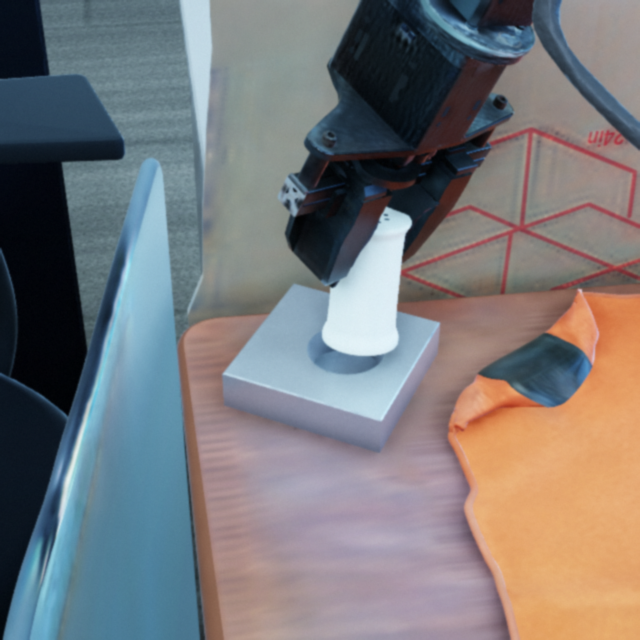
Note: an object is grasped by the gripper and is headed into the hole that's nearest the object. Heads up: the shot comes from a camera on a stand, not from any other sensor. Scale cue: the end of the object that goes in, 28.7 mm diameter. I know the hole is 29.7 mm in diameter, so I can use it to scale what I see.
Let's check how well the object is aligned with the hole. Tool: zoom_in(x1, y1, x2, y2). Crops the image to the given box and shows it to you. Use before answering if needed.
zoom_in(260, 200, 500, 440)
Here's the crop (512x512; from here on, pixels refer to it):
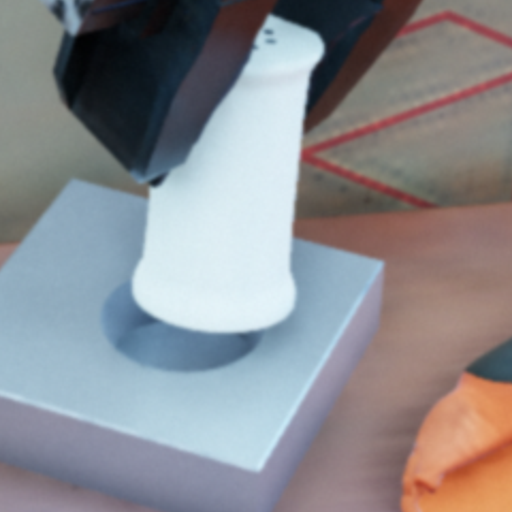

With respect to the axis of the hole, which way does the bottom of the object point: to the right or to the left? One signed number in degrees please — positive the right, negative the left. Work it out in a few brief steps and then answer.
Bottom at (212, 298)
30 mm back along its center line: (227, 141)
If it were straight, that would be at (217, 159)
The difference has a component of 8.9 px to the right
At about 5.87 px/mm, that's 8.9 / 5.87 = 1.5 mm
Its top leans asin(1.5 / 30) = 3° that way, so its bottom points to the left
=> -3

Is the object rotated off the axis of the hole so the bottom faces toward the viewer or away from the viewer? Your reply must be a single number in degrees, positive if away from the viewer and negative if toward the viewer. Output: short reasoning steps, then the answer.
Bottom at (212, 298)
30 mm back along its center line: (227, 141)
If it were straight, that would be at (217, 159)
The difference has a component of 22.4 px away from the viewer
At about 3.38 px/mm, that's 22.4 / 3.38 = 6.6 mm
Its top leans asin(6.6 / 30) = 13° that way, so its bottom points toward the viewer
=> -13

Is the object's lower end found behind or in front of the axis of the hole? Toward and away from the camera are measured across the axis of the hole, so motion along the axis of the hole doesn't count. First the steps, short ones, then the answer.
Bottom at (212, 298), hole at (183, 318)
Gap along the axis ≈ 7.7 mm
Pushed straight in, it lands at (211, 332)
Its miss has a component of 12.6 px toward the viewer
Scale that way ≈ 3.52 px/mm
Offset = 12.6 / 3.52 = 3.6 mm
=> In front

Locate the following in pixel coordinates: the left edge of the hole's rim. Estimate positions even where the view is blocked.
(100, 316)

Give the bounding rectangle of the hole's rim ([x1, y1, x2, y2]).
[101, 268, 266, 371]

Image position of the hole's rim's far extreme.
(185, 268)

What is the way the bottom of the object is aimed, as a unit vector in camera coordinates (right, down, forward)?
[-0.07, 0.91, 0.42]
